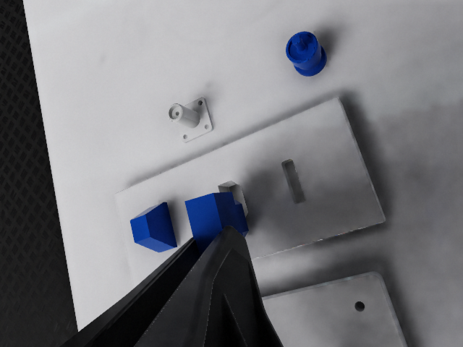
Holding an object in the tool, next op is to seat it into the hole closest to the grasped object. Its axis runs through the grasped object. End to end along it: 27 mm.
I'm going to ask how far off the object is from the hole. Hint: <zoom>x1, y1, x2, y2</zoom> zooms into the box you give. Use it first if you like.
<zoom>170, 150, 320, 300</zoom>
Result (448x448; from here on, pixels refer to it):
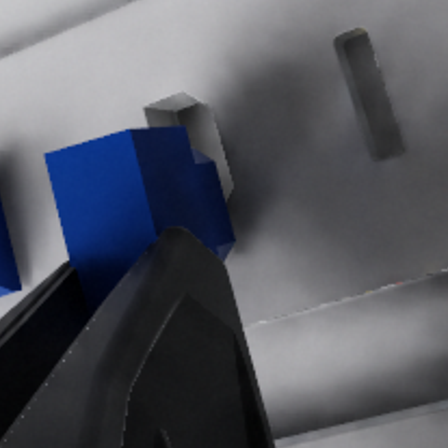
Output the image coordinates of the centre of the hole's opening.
(190, 157)
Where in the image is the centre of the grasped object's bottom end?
(197, 207)
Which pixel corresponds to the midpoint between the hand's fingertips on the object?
(140, 261)
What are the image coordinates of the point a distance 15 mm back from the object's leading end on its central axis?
(150, 219)
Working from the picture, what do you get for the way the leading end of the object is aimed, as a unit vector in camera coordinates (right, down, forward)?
[0.40, 0.02, 0.92]
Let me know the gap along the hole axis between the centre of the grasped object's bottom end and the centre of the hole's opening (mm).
2.4
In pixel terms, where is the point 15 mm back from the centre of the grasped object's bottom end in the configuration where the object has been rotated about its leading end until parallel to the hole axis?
(145, 210)
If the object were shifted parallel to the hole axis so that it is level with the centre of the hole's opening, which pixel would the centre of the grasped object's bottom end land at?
(205, 207)
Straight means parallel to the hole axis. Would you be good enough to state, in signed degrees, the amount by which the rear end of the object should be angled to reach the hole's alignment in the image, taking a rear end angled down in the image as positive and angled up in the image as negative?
-4.2°
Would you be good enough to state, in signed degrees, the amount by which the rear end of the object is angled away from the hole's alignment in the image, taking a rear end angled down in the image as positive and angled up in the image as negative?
+4.2°
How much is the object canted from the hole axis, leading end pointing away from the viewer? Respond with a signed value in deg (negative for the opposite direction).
+2.7
